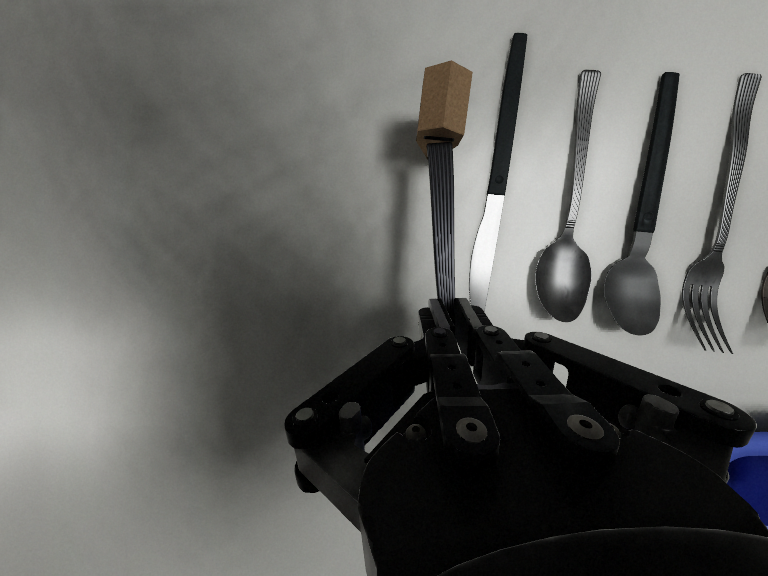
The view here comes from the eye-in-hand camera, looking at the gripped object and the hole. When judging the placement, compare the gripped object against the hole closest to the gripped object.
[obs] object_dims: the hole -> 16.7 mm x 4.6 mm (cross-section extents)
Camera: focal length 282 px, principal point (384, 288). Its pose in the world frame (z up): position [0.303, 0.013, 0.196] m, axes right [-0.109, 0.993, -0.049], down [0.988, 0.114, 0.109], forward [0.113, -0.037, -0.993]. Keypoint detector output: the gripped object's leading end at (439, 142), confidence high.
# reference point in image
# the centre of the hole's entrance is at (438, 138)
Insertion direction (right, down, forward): [0.11, -0.99, -0.11]
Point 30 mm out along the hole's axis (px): (432, 189)
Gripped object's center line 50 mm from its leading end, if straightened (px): (428, 226)
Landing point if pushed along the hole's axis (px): (439, 138)
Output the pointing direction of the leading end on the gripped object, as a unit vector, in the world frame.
[-0.98, -0.14, -0.17]
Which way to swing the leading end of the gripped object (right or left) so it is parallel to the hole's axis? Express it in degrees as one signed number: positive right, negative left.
9
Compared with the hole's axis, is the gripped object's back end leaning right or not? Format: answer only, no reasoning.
Yes
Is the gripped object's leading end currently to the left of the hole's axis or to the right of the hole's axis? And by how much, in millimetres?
Right, 0.5 mm
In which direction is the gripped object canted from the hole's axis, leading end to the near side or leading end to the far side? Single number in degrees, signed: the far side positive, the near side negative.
9
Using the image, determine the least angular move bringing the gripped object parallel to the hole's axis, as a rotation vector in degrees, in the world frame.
[0, 10, -8]
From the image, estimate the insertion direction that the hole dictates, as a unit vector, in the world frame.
[-1.00, 0.00, 0.00]
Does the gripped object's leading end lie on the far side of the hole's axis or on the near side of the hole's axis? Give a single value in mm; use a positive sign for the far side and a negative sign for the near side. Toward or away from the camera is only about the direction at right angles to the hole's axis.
-0.4
